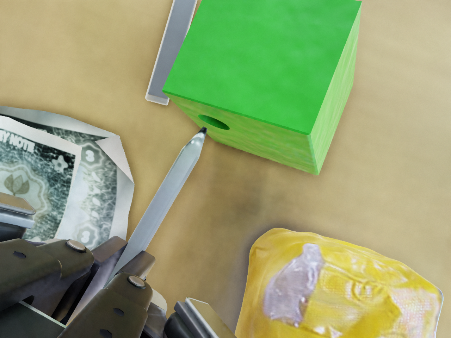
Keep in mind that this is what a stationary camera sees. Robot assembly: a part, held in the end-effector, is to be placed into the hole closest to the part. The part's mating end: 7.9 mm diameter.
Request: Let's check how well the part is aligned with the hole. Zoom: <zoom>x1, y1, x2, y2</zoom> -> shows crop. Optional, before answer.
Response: <zoom>160, 80, 280, 200</zoom>
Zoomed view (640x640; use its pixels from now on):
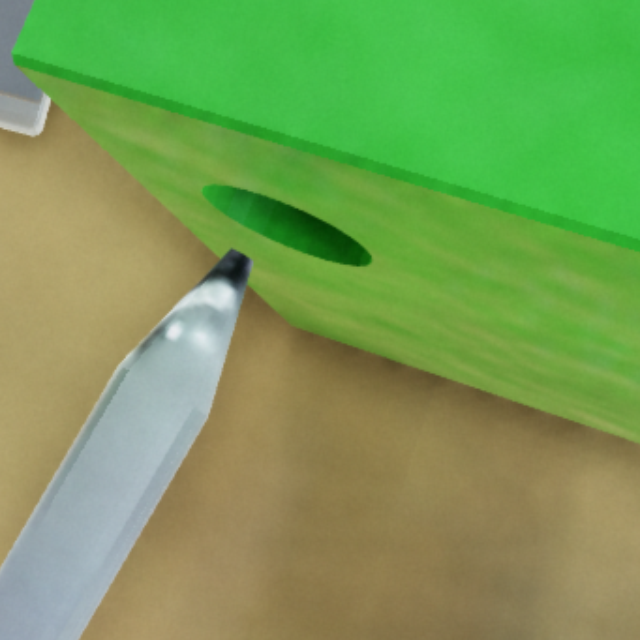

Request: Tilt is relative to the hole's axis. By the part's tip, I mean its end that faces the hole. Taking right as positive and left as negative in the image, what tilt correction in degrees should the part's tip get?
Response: -6.7°

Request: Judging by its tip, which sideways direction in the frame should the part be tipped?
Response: Left

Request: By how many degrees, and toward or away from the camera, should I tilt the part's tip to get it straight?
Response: 4.8 degrees, away from the camera.

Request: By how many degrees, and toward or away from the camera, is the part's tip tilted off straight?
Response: 4.8 degrees, toward the camera.

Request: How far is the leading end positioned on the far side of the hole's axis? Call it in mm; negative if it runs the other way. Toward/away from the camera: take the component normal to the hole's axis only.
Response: 2.8

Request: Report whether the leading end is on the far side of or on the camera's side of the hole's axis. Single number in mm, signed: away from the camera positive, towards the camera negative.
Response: 2.8

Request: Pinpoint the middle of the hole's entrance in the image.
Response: (287, 226)

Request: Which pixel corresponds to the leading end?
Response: (242, 254)

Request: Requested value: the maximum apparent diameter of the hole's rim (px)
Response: 185 px

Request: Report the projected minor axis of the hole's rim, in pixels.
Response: 39 px

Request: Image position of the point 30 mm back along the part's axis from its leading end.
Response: (45, 599)

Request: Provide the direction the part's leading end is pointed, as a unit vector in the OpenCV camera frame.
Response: [0.49, -0.87, 0.03]

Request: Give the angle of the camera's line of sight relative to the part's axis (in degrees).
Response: 83.9°

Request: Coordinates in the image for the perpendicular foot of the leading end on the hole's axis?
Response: (272, 260)

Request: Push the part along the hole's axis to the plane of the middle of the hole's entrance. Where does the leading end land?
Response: (256, 221)
